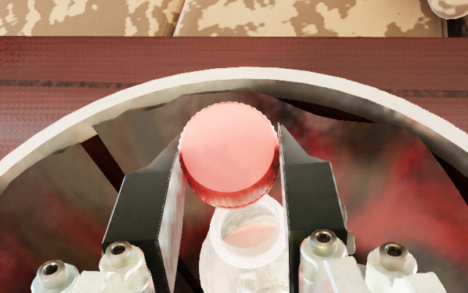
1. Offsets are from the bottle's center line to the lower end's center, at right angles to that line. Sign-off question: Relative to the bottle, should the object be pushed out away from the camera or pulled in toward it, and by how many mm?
In toward the camera, 3.8 mm
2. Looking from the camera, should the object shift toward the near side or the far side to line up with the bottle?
Near side
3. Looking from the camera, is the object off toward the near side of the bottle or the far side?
Far side
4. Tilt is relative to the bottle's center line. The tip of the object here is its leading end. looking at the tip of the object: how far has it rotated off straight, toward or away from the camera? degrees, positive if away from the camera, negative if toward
+15°
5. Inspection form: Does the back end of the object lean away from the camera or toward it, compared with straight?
The back end leans 15° toward the camera.
